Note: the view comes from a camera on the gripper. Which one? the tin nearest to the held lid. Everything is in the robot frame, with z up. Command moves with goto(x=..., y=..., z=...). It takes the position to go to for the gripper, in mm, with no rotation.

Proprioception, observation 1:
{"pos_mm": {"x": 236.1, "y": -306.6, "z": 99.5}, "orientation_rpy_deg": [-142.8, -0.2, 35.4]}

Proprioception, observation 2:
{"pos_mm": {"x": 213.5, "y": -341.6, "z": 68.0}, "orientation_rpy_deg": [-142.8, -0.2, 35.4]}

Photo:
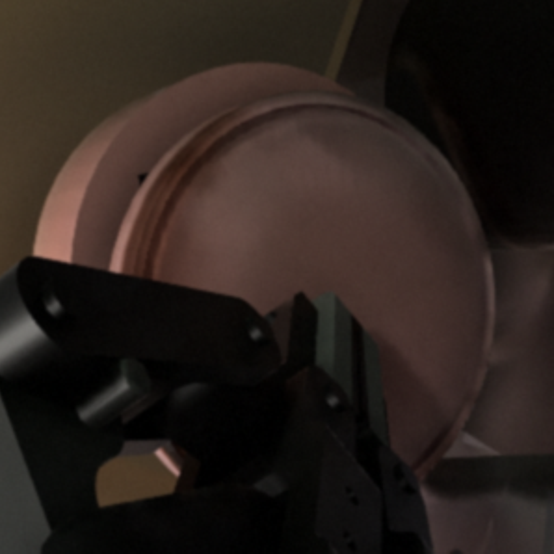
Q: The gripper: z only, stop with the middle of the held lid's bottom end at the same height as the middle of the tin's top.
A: goto(x=213.5, y=-341.6, z=64.3)
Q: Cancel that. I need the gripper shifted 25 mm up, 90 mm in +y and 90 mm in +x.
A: goto(x=303.5, y=-251.6, z=93.0)
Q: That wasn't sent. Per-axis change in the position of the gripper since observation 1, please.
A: {"x": -22.6, "y": -35.0, "z": -31.5}
